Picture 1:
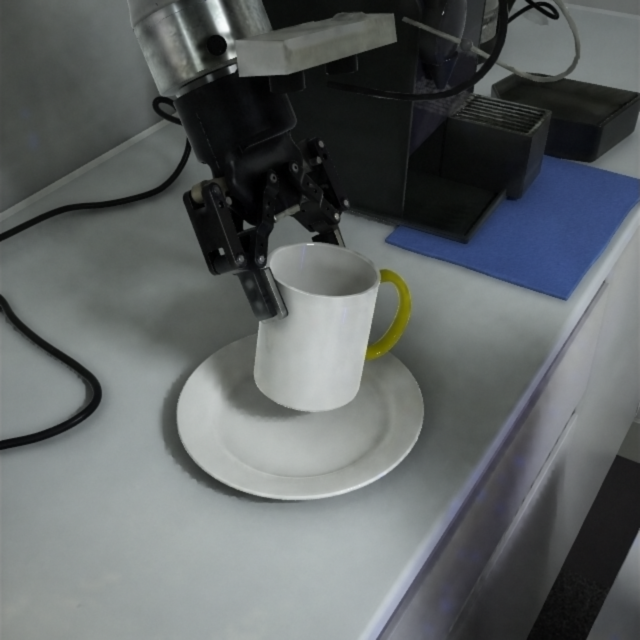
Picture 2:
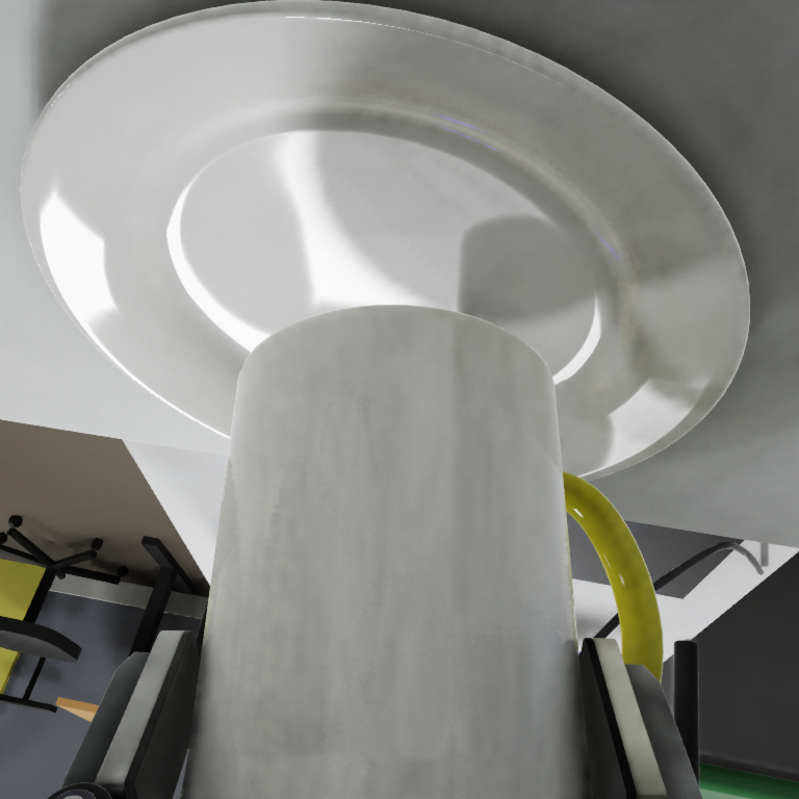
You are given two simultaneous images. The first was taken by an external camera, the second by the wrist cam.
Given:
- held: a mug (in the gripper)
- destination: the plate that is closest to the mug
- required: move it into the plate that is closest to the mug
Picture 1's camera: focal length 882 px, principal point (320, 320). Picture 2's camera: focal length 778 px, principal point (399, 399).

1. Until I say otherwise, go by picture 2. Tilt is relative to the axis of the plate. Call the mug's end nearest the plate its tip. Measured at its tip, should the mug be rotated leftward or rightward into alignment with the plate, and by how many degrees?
Rightward, 10°
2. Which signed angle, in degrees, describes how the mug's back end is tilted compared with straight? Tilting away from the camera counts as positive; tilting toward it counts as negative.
+2°
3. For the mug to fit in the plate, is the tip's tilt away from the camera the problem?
No
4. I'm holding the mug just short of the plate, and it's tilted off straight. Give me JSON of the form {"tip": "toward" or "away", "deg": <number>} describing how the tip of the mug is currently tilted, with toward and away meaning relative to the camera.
{"tip": "toward", "deg": 2}
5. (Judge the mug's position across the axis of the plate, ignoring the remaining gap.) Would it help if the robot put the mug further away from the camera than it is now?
Yes
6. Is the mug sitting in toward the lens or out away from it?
in
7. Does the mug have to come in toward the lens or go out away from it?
out
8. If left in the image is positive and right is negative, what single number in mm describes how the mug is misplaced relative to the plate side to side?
-9.5 mm
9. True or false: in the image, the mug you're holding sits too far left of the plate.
False
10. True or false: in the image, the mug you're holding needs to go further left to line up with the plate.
True
